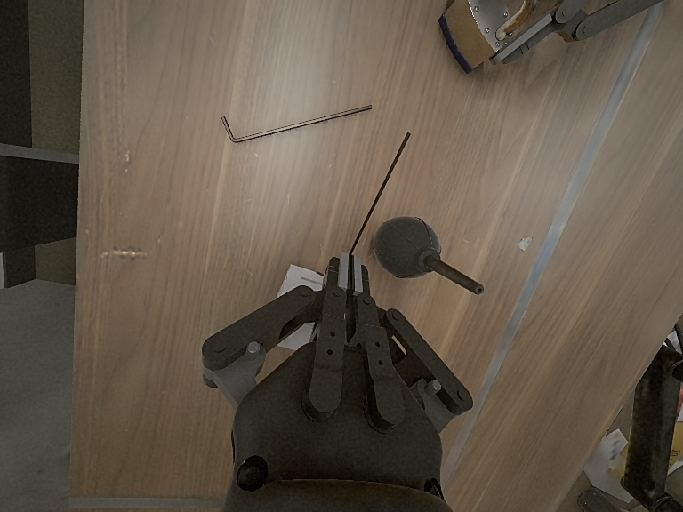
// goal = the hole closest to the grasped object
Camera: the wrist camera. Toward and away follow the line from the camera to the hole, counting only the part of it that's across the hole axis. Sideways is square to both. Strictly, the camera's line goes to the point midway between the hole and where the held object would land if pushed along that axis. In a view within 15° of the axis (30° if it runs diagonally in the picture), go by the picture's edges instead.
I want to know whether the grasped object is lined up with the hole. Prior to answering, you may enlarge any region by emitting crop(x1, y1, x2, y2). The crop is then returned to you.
crop(280, 210, 390, 320)
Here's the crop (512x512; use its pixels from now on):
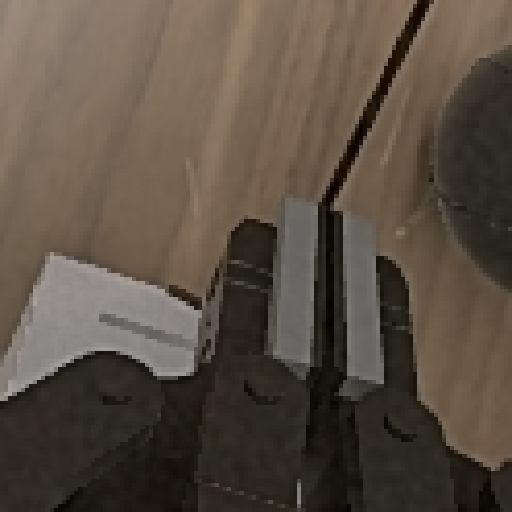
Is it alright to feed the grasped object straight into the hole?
Not yet. Swing the grasped object's back end 6 degrees to the right and 4 degrees toward the viewer, pivoting on its leading end. Twist it 15 degrees anticlockwise, as seen from its back end. Shift the grasped object 8 mm to the left. Then guide it straight in.
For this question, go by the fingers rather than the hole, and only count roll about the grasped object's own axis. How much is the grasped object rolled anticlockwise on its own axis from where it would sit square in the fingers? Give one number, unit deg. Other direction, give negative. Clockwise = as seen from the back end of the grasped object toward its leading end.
-15
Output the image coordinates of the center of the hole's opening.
(152, 333)
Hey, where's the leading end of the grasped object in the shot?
(213, 318)
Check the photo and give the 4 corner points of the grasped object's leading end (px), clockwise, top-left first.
(167, 292), (263, 338), (260, 344), (164, 298)
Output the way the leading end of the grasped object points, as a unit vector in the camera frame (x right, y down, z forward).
[-0.33, 0.71, 0.62]
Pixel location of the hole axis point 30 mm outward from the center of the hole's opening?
(209, 230)
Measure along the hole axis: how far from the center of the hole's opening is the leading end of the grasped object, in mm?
12 mm
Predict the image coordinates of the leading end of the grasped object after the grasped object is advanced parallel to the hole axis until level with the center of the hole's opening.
(190, 356)
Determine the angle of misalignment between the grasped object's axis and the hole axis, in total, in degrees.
7
